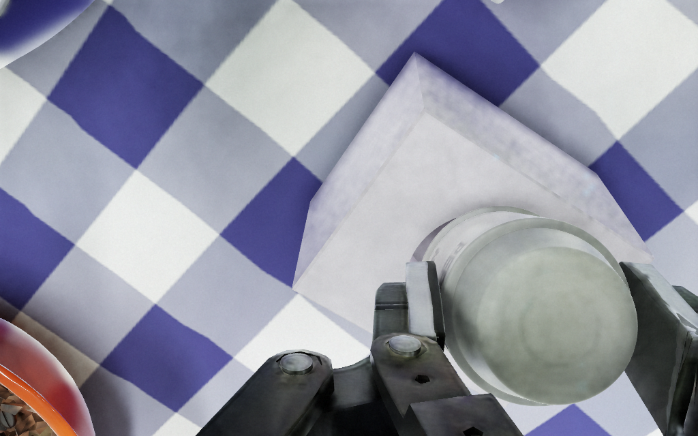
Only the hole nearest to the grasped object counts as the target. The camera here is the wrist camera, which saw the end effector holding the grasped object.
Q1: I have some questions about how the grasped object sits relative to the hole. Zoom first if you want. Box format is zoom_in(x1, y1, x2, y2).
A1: zoom_in(298, 36, 698, 436)
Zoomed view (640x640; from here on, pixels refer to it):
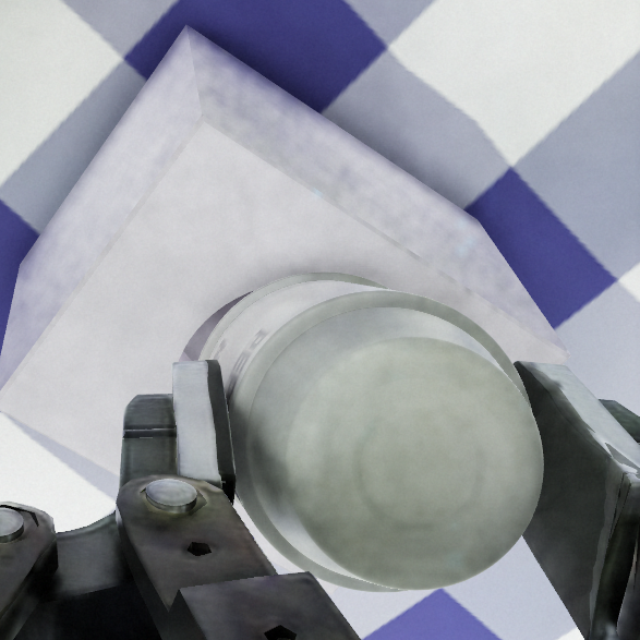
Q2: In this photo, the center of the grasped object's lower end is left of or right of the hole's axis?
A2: right
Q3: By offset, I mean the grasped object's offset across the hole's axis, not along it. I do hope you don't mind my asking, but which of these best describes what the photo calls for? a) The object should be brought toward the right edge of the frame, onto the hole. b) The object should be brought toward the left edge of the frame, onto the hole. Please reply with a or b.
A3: b
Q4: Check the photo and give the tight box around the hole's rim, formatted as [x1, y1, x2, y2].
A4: [172, 281, 428, 496]
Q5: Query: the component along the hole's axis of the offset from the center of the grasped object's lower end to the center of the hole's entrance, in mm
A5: 12.6 mm
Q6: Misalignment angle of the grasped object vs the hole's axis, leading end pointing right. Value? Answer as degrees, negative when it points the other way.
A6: -6
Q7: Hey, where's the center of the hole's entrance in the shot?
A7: [299, 394]
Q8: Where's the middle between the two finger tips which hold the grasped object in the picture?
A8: [354, 414]
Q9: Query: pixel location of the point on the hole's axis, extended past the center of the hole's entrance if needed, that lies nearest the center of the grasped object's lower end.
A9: [308, 432]
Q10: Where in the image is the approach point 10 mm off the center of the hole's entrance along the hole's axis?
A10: [306, 424]
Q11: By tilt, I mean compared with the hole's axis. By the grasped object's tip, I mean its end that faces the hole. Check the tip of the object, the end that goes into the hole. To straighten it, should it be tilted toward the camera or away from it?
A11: Toward the camera
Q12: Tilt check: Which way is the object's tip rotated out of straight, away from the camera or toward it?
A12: The tip is rotated 26° away from the camera.
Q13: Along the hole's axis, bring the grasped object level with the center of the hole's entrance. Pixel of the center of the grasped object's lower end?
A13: [312, 365]
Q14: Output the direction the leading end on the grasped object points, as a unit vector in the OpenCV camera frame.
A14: [0.06, 0.00, 1.00]
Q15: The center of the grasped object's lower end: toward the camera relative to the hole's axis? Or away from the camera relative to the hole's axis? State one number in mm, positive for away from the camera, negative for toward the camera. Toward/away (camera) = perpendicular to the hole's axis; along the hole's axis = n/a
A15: -5.5
